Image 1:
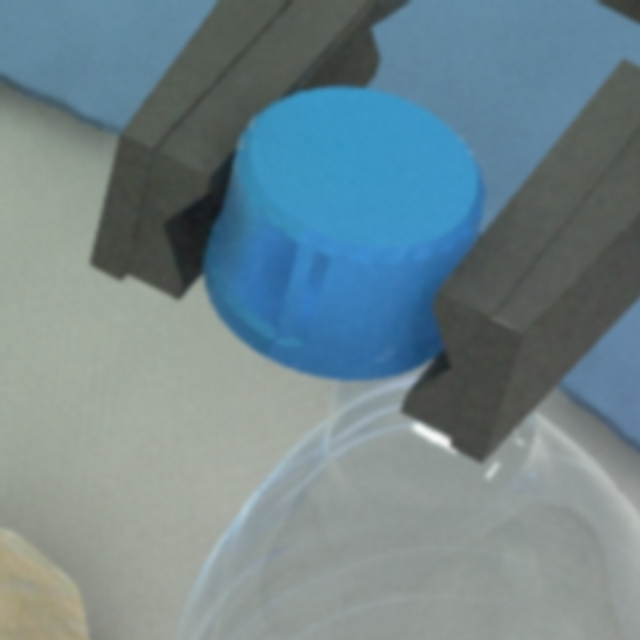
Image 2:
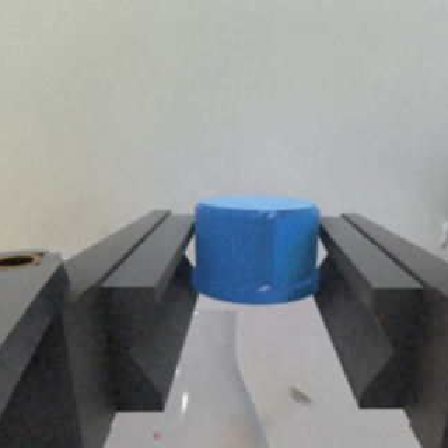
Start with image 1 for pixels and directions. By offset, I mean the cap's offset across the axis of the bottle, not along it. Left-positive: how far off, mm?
12 mm
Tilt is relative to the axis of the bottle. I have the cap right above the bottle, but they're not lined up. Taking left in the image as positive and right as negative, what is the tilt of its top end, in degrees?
-12°
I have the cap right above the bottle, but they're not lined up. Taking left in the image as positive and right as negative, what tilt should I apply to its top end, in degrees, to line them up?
12°
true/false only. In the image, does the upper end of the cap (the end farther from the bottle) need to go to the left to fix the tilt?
true
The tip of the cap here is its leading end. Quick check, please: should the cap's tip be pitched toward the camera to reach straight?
No
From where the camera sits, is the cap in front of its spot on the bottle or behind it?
behind
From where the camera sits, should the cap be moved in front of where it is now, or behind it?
in front
